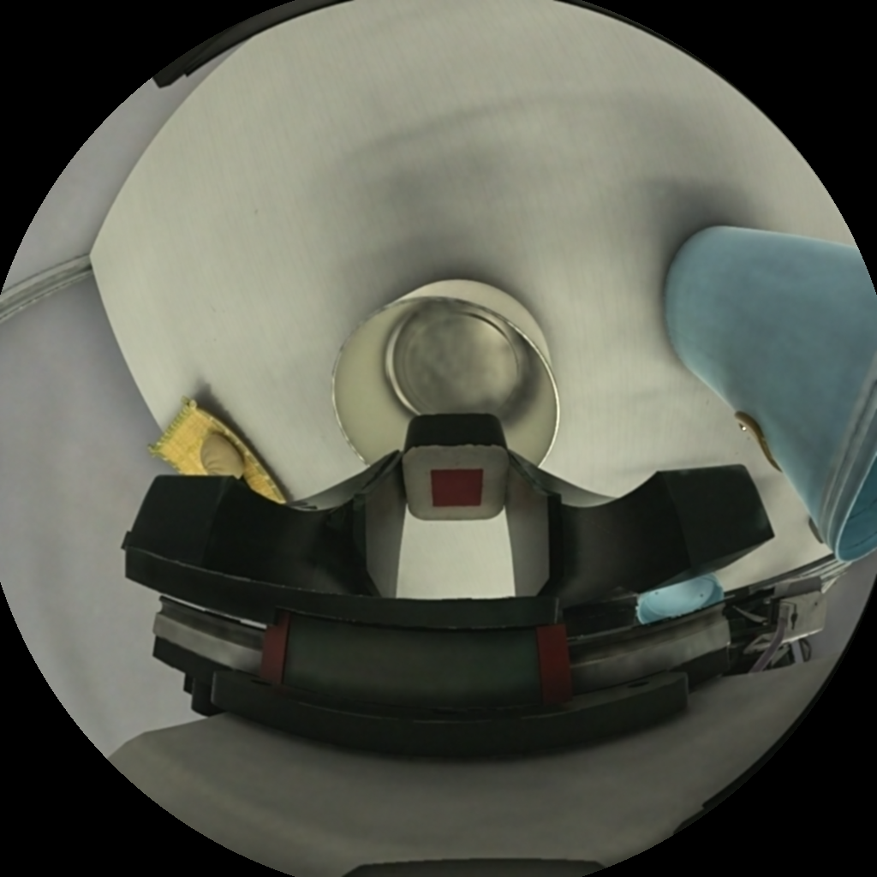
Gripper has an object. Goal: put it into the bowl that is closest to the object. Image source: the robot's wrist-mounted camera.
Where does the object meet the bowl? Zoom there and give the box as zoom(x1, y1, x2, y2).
zoom(250, 210, 640, 600)
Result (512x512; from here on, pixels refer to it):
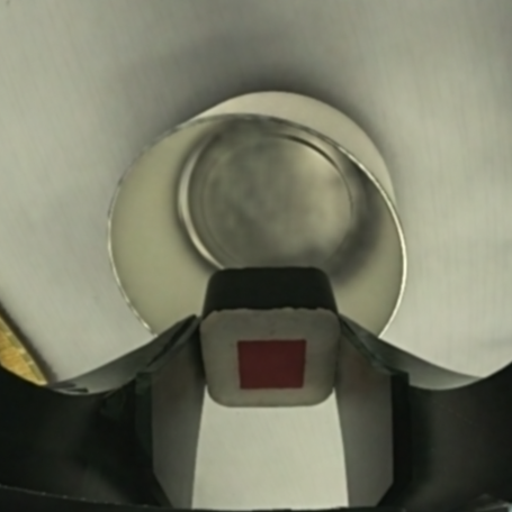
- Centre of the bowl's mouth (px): (246, 272)
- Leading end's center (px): (269, 316)
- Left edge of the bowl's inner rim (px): (110, 222)
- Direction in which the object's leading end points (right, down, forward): [0.02, -0.56, 0.83]
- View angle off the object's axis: 37 degrees
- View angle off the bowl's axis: 34 degrees
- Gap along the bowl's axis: 0.0089 m
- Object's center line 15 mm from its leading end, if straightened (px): (260, 343)
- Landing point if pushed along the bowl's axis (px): (273, 302)

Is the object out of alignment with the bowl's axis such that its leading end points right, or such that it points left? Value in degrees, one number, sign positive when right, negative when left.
-11

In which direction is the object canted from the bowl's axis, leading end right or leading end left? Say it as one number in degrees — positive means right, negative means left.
-11

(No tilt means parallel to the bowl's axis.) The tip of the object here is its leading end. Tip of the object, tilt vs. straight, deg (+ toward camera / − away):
-4°

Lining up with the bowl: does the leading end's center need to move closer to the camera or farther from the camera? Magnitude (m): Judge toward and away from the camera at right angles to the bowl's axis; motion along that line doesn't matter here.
0.0082 m closer

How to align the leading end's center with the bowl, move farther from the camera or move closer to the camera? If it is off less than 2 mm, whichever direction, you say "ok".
Closer

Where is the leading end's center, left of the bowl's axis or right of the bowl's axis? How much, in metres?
0.0133 m right

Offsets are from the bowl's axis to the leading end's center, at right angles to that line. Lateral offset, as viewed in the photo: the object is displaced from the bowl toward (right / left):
Right

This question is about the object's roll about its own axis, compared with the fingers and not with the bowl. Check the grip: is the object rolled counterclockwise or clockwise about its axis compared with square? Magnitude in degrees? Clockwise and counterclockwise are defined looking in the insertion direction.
1 degree clockwise
